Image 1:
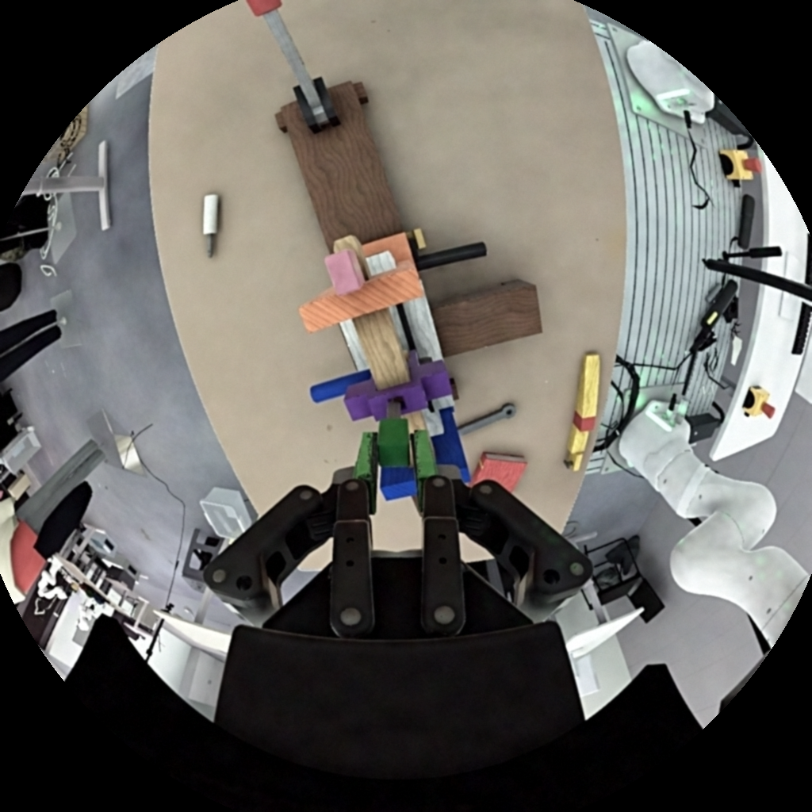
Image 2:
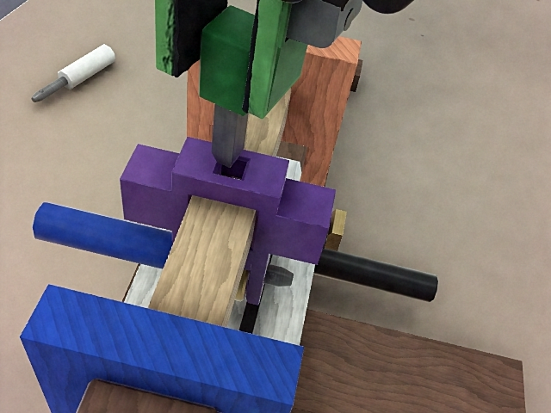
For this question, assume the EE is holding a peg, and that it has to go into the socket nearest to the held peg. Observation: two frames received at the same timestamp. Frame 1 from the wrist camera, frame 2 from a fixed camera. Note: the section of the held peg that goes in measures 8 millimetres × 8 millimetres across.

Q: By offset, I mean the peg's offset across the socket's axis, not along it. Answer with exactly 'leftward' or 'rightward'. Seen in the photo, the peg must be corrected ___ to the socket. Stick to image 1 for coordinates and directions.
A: rightward
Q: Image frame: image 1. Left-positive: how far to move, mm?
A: -2.1 mm
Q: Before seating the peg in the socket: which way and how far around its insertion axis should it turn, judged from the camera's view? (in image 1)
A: counterclockwise 16°
